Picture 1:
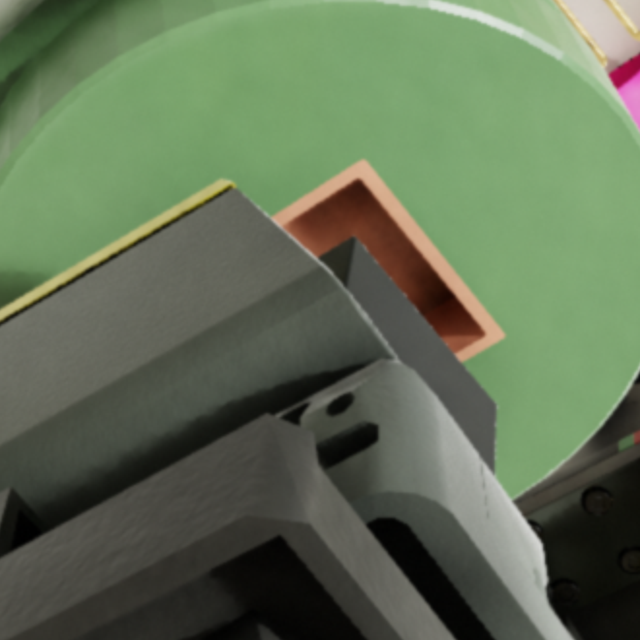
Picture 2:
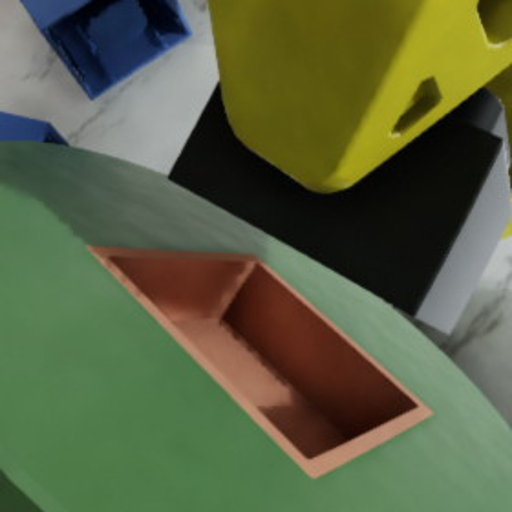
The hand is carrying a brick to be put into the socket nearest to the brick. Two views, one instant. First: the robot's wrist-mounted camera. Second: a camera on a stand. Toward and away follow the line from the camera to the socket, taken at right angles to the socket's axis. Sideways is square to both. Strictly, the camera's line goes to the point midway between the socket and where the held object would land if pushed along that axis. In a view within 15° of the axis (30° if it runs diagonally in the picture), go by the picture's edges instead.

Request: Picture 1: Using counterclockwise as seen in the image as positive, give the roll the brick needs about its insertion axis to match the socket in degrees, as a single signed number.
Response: -4
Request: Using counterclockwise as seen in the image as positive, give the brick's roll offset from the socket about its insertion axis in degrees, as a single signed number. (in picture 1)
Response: 4
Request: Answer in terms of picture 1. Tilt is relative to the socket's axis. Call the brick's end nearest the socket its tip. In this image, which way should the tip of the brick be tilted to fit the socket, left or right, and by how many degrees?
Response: Left, 13 degrees
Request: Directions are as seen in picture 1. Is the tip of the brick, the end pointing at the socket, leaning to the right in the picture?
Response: Yes
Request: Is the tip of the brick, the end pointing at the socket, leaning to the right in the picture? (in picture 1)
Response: Yes
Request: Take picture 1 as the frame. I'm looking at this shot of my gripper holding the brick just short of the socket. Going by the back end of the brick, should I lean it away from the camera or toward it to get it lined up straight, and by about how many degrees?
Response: Away from the camera, 7°
